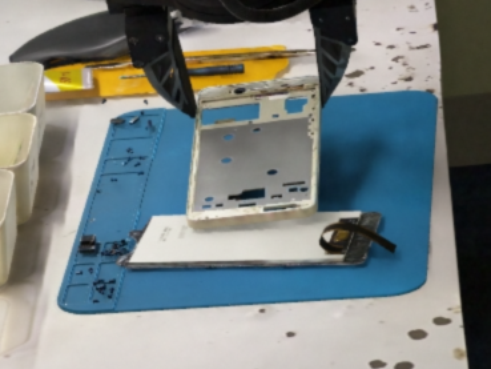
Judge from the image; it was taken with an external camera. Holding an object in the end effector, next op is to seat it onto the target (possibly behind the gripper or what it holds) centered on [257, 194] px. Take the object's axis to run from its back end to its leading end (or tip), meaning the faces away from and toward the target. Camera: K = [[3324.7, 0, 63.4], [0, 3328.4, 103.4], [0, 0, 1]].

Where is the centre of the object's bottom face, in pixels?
(256, 154)

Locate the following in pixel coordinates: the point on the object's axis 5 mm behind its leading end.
(255, 146)

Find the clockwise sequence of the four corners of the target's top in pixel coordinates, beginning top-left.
(113, 111), (438, 87), (427, 292), (50, 315)

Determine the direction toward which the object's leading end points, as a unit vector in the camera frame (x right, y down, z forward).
[0.18, 0.85, 0.49]

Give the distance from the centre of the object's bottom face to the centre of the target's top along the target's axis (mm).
21 mm

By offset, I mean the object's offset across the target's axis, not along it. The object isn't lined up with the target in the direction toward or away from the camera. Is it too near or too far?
Too far

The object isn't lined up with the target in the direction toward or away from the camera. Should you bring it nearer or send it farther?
Nearer

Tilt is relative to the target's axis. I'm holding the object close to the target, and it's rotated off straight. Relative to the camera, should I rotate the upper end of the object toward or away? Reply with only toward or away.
away

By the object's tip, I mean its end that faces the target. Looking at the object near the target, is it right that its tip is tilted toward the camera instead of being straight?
No

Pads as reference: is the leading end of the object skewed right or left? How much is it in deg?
Can't tell exactly from this view: probably between 8.0° left and 24.0° right. A closer look or another angle would help.

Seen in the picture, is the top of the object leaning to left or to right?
left

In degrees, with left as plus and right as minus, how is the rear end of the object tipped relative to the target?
+3.4°

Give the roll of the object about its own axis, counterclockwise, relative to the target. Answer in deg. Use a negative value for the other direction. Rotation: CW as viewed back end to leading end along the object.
0.8

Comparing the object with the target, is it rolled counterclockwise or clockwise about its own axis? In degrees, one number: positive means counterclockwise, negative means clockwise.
0.8

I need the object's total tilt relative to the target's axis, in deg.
10.4°
